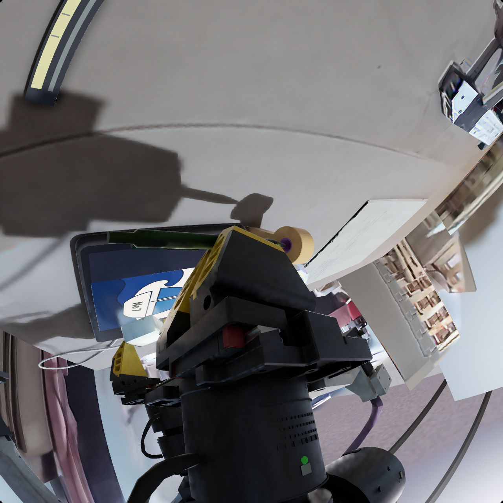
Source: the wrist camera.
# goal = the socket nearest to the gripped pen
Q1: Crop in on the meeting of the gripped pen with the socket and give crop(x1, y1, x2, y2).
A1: crop(230, 190, 330, 290)
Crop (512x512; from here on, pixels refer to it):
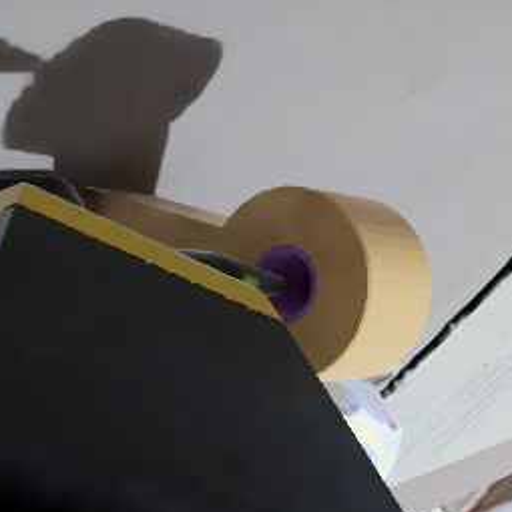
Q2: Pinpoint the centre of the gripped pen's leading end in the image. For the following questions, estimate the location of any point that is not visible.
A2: (281, 285)
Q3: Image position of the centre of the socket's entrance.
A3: (283, 284)
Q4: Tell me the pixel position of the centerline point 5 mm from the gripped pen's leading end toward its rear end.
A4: (265, 284)
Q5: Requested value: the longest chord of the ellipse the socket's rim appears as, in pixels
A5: 66 px
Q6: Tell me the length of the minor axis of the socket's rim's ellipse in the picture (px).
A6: 54 px
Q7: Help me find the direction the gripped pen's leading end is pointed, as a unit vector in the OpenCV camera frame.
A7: [0.67, 0.01, 0.74]
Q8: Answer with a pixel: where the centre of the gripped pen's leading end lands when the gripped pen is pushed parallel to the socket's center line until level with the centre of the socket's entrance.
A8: (300, 286)
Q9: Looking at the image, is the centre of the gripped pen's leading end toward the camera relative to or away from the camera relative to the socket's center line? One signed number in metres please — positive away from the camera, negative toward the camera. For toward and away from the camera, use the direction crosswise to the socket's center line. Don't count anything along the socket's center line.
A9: -0.004
